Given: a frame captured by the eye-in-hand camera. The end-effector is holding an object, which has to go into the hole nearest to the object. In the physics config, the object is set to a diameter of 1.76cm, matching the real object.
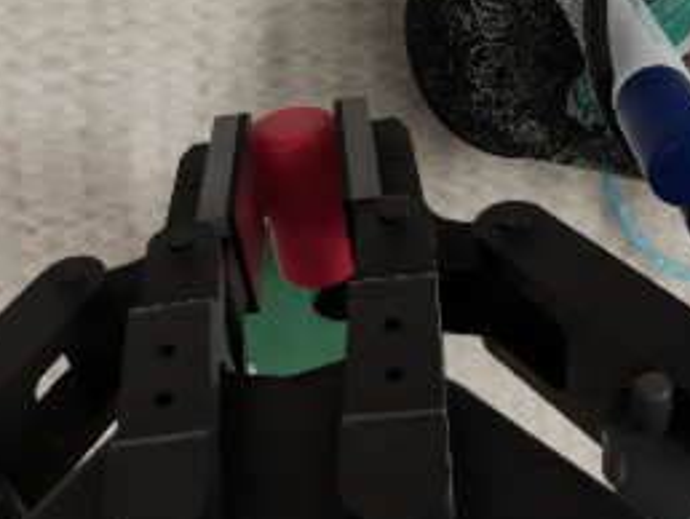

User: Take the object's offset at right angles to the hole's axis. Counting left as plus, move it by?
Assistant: -4.0 mm
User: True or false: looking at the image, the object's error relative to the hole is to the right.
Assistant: False
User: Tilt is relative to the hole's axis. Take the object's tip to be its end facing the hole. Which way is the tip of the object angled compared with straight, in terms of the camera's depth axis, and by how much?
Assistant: Toward the camera, 35°
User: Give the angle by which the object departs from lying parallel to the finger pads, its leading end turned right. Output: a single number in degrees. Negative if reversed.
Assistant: 1
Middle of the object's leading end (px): [320, 267]
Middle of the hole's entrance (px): [343, 282]
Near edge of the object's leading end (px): [328, 289]
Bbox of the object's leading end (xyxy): [280, 244, 361, 291]
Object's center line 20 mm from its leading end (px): [304, 186]
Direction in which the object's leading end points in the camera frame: [0.14, 0.89, 0.43]
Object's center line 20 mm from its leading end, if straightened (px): [310, 231]
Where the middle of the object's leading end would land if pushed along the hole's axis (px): [326, 287]
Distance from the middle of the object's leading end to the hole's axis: 4.0 mm
